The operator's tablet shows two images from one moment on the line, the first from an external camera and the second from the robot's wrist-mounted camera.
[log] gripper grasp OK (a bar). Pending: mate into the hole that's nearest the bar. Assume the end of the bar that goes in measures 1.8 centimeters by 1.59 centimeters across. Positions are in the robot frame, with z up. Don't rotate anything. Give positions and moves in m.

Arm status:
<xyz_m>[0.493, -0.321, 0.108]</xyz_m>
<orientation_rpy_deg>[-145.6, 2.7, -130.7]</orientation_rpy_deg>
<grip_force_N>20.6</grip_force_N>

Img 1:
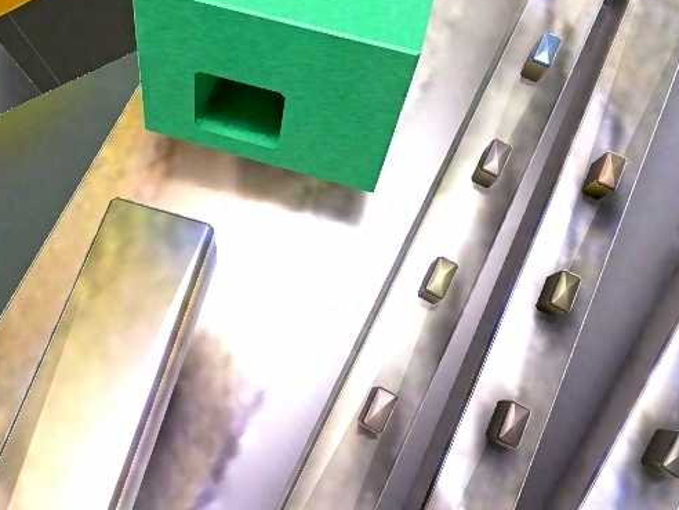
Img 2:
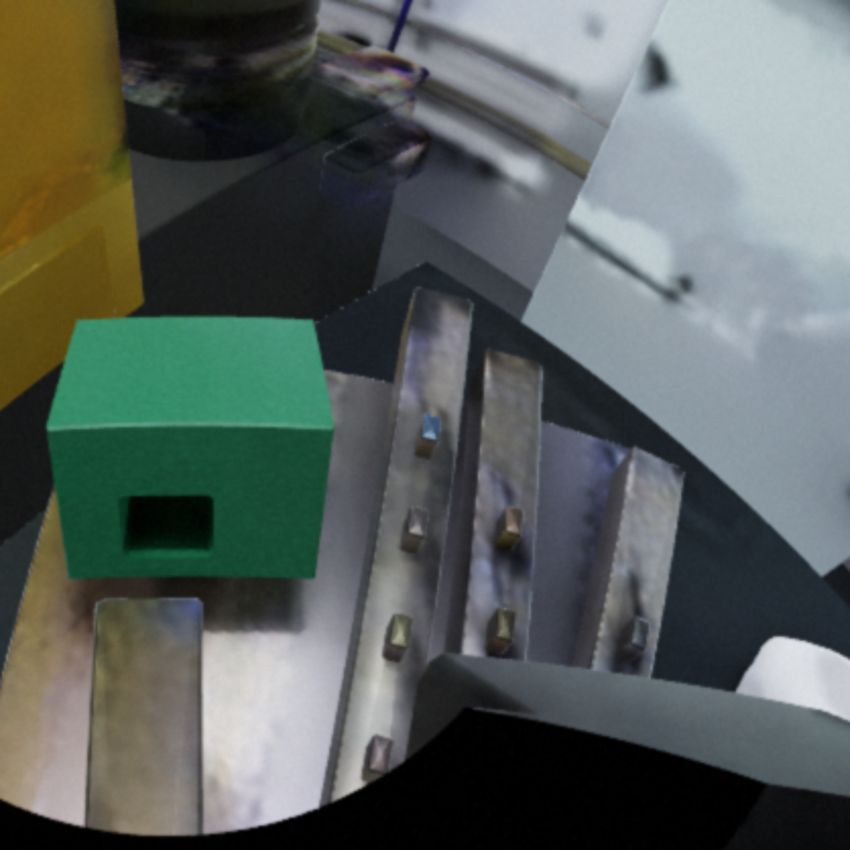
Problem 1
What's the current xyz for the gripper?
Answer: [0.493, -0.321, 0.108]
